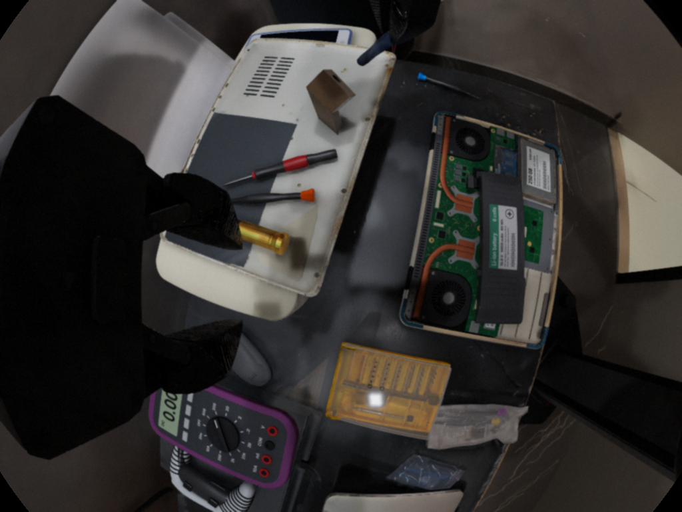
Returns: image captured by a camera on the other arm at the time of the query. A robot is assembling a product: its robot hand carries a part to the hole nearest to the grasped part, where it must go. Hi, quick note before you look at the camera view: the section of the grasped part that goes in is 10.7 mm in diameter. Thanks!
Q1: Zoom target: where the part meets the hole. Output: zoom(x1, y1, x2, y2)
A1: zoom(320, 20, 420, 120)
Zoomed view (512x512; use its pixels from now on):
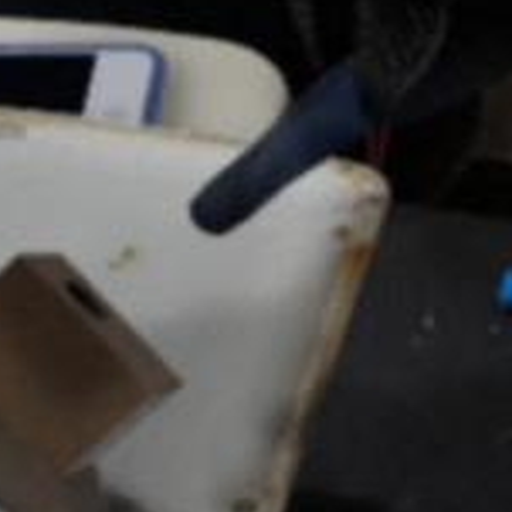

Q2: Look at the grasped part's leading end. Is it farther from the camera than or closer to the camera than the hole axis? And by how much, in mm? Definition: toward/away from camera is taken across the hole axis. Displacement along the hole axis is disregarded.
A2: Hard to tell from this view: somewhere between 4 mm closer and 9 mm farther. A closer look or another angle would help.

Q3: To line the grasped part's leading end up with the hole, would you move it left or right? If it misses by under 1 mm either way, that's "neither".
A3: left

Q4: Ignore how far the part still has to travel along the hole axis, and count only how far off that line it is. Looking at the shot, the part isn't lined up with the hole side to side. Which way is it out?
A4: Right

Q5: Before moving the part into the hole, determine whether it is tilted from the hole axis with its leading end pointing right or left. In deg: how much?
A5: 0°
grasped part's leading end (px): (198,226)
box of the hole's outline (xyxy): [65, 280, 108, 321]
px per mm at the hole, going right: 4.9
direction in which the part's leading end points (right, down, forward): [-0.70, 0.42, 0.58]
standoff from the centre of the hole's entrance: 27 mm
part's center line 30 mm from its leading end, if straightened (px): (313,129)
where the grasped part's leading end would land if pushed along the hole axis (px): (101,312)
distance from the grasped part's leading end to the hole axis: 4 mm
